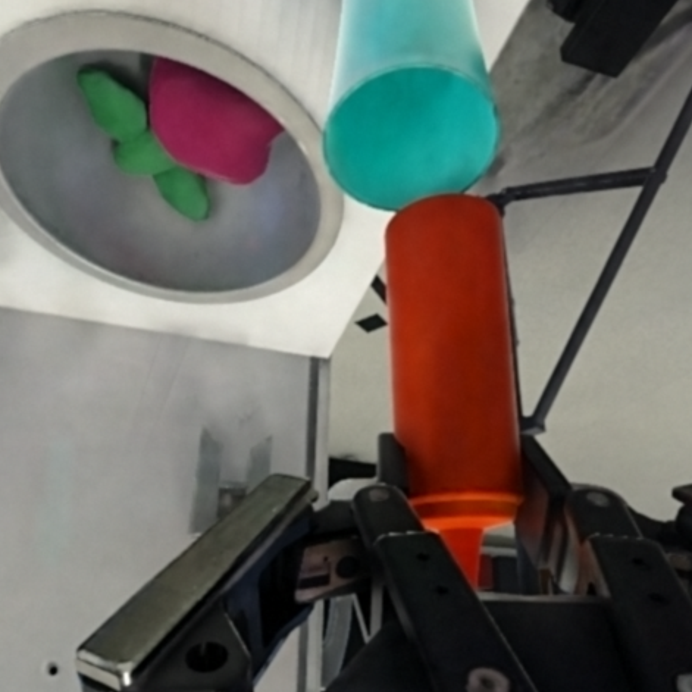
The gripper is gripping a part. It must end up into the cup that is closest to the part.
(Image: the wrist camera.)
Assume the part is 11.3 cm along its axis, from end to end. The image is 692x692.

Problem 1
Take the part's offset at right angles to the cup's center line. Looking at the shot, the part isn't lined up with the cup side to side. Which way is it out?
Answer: Right
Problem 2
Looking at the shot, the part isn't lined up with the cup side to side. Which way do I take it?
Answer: Left
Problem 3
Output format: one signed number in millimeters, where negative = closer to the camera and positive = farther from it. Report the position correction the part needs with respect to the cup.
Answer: -25.6
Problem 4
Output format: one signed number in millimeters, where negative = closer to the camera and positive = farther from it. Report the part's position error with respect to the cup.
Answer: 25.6
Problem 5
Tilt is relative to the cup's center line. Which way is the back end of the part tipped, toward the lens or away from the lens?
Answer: Away from the lens
